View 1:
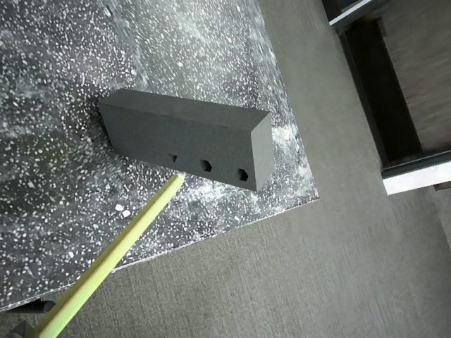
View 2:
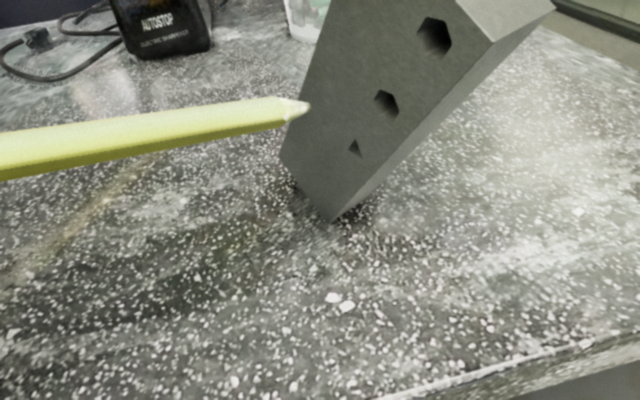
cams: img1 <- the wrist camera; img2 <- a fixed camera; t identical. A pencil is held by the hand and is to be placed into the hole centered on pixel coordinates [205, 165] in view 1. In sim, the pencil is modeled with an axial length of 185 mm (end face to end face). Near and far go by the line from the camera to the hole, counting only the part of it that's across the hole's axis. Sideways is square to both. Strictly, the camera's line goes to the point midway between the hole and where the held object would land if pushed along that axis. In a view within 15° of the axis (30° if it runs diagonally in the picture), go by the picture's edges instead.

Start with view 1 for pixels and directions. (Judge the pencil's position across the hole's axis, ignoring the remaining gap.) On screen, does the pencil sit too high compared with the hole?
Yes

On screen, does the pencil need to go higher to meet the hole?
No

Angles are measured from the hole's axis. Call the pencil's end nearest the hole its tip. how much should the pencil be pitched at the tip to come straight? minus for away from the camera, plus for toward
+15°

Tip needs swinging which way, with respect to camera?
Toward the camera.

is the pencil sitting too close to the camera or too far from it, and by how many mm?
too close to the camera, 8.1 mm

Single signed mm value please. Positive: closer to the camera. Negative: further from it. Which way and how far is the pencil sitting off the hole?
8.1

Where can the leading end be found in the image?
(184, 172)

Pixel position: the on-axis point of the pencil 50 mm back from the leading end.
(144, 218)

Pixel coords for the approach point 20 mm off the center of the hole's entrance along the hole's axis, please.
(188, 183)

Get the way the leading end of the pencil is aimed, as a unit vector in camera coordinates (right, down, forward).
[0.32, -0.46, 0.83]

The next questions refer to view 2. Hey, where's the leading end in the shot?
(309, 106)

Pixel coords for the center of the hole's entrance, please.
(386, 105)

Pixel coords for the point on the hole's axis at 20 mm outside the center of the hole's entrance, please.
(336, 133)

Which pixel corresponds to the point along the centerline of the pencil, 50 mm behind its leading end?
(116, 138)

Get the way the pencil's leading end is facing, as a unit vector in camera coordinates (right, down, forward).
[0.77, -0.27, 0.58]

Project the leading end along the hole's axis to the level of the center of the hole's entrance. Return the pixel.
(366, 78)

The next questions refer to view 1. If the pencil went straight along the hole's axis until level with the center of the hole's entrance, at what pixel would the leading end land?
(204, 153)

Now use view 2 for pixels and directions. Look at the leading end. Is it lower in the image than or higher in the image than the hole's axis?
Higher
